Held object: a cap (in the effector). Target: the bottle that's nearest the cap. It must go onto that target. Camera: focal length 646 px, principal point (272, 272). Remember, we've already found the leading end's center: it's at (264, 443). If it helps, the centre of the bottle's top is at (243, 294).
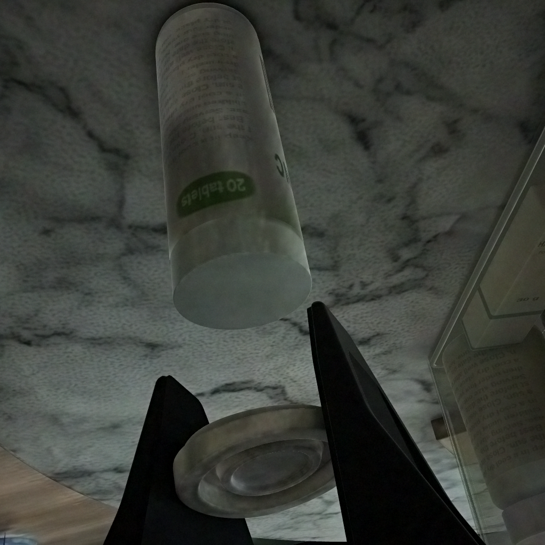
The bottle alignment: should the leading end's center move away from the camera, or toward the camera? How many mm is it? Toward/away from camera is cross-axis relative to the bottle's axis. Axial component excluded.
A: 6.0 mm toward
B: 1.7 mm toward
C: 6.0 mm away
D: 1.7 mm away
A
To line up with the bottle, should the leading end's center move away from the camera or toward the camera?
Toward
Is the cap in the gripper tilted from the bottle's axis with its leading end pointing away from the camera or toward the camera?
Away
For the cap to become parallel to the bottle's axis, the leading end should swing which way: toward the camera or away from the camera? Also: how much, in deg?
Toward, 5.1°
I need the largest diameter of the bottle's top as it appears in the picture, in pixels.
141 px
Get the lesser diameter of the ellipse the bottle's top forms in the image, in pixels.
77 px
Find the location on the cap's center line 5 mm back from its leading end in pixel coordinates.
(268, 469)
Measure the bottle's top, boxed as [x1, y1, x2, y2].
[172, 251, 311, 331]
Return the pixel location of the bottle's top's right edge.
(313, 284)
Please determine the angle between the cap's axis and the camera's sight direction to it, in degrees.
64.5°
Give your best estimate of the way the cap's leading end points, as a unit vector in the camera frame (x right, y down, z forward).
[-0.15, -0.75, 0.64]
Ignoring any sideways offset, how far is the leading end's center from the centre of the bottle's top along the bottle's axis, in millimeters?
28.9 mm
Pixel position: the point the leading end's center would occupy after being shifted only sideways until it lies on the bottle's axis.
(263, 431)
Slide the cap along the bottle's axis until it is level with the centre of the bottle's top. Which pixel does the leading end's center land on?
(245, 310)
